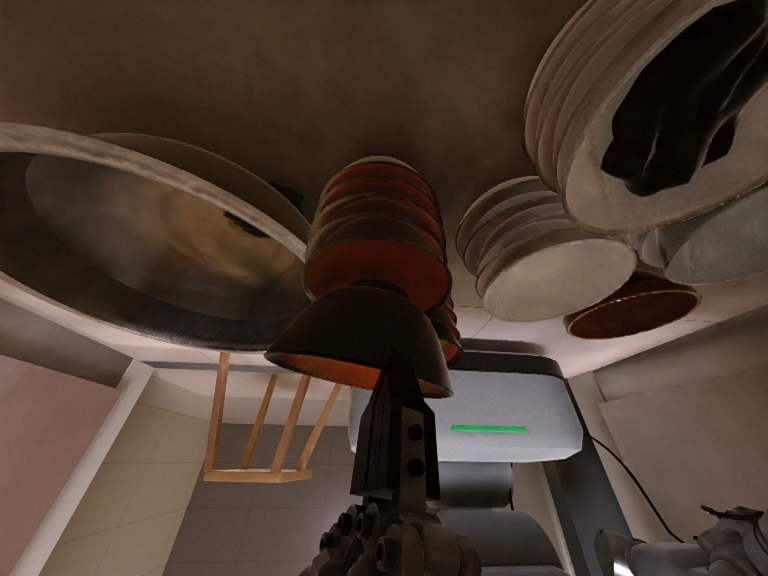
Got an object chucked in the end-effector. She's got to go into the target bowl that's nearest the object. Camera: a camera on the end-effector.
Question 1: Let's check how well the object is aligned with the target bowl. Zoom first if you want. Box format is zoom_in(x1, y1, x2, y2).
zoom_in(220, 200, 520, 500)
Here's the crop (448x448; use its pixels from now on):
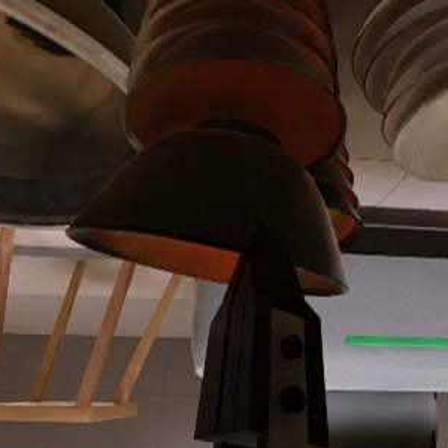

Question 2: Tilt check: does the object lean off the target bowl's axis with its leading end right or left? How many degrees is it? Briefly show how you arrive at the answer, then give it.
Leading end at (237, 142)
50 mm back along its center line: (215, 235)
If it were straight, that would be at (234, 233)
The difference has a component of 18.7 px left
At about 2.16 px/mm, that's 18.7 / 2.16 = 8.7 mm
Its tail end leans asin(8.7 / 50) = 10° that way, so its leading end points right
Answer: 10 degrees right

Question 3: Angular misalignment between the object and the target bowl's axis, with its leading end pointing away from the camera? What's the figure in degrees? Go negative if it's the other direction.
-6

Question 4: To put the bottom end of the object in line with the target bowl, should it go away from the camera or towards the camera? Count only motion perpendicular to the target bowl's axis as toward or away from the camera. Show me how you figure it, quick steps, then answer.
Leading end at (237, 142), target bowl at (234, 137)
Gap along the axis ≈ 7.5 mm
Pushed straight in, it lands at (237, 131)
Its miss has a component of 5.6 px towards the camera
Scale that way ≈ 1.03 px/mm
Offset = 5.6 / 1.03 = 5.4 mm
Answer: away

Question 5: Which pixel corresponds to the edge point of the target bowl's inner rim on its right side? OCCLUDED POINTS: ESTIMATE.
(338, 140)

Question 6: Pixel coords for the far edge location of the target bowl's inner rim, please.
(233, 185)

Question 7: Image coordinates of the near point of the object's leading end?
(237, 118)

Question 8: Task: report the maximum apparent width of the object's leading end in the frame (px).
94

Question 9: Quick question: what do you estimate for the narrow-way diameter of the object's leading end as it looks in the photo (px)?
43

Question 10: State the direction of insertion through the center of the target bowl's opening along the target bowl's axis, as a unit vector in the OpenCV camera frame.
[0.01, -0.81, 0.58]

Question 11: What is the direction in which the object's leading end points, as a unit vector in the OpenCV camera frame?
[0.19, -0.85, 0.49]

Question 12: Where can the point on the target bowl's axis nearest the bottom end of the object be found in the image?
(234, 148)

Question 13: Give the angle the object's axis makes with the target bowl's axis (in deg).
12
